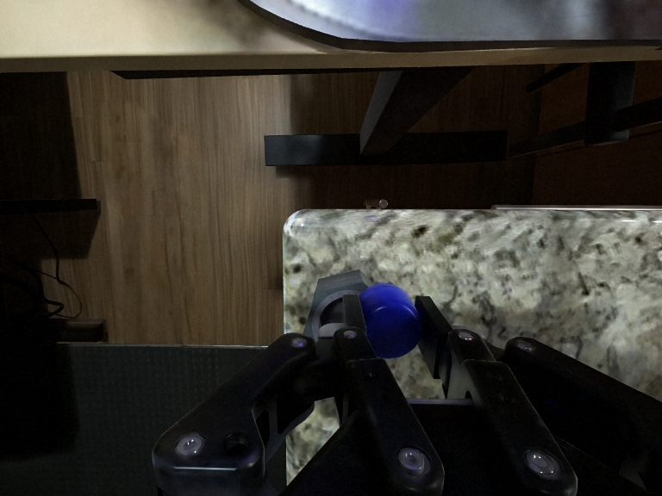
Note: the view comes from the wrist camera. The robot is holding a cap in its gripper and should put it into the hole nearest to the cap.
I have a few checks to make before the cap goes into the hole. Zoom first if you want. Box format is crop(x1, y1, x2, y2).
crop(270, 190, 480, 400)
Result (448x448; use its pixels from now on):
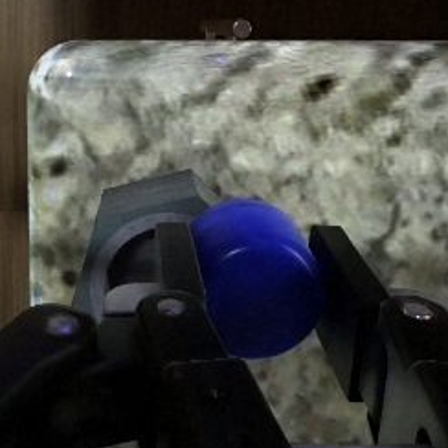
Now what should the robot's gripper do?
Swing the cap's back end 7° toward the viewer, pivoting on its leading end. Shift the cap 18.9 mm to the left and 5.3 mm away from the viewer. Then slide it straight in.
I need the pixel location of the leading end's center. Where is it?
(240, 257)
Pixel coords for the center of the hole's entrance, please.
(168, 289)
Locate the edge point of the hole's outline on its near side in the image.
(153, 228)
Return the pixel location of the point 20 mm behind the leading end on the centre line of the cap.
(256, 299)
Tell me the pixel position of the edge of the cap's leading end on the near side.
(228, 199)
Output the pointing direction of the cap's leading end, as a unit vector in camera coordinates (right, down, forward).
[-0.02, -0.26, 0.97]
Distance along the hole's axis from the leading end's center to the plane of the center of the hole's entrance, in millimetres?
3.6 mm
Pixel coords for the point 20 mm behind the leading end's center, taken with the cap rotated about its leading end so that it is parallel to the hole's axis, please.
(253, 288)
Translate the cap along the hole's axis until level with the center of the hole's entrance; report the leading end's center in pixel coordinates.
(238, 252)
